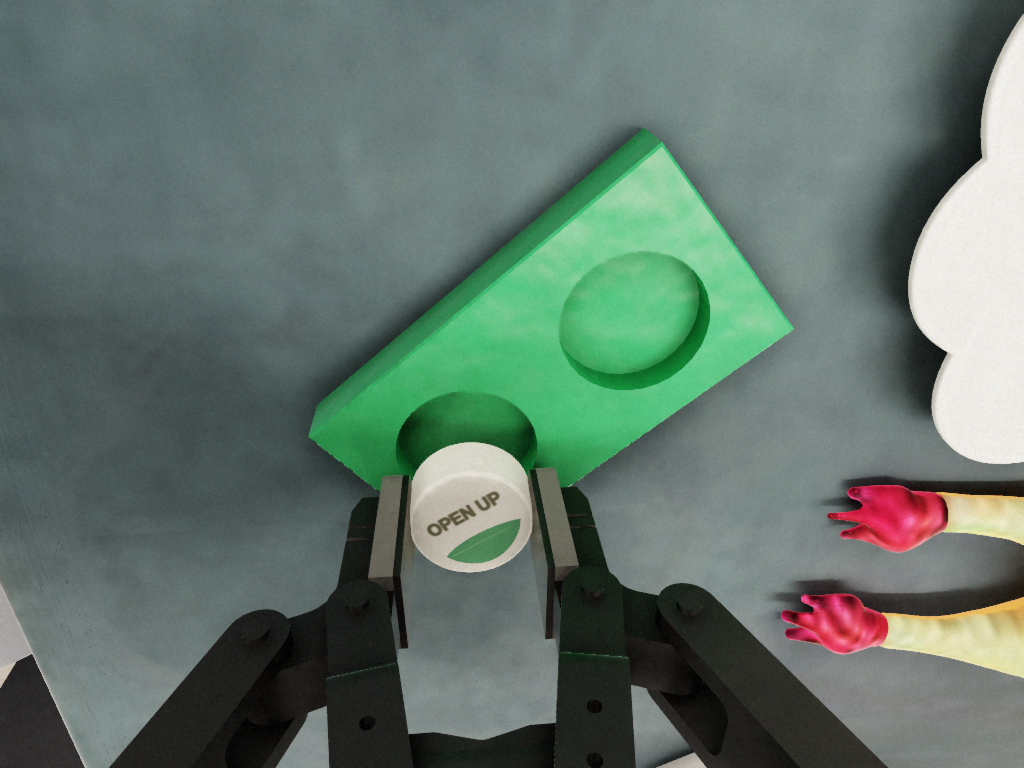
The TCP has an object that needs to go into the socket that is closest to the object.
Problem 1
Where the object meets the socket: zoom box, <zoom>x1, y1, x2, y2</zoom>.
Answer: <zoom>320, 310, 620, 610</zoom>
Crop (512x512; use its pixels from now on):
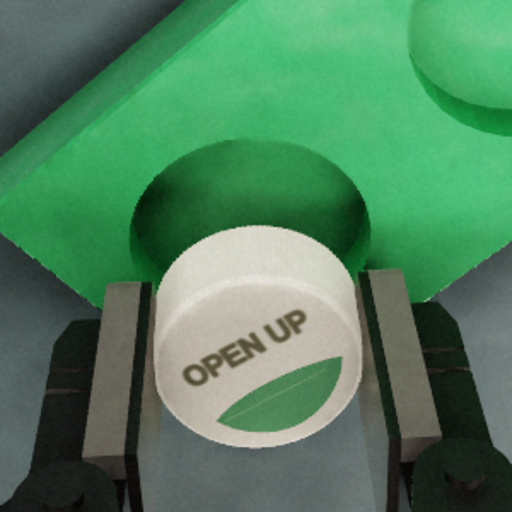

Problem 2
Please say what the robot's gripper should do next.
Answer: Swing the object's tail end 4 degrees away from the camera, pivoting on its leading end. Shift the object 11 mm toward the camera. Then slide it straight in.

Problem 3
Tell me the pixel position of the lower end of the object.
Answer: (256, 312)

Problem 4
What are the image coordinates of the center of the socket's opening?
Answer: (251, 241)

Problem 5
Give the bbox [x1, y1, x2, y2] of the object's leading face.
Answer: [154, 224, 357, 393]

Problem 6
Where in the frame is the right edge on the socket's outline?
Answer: (371, 234)

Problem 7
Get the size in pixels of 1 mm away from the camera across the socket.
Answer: 5.3

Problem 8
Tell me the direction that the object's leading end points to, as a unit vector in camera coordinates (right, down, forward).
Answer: [-0.08, -0.44, 0.89]

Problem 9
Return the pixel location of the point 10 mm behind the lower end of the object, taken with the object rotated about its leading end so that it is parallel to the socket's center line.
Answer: (258, 355)
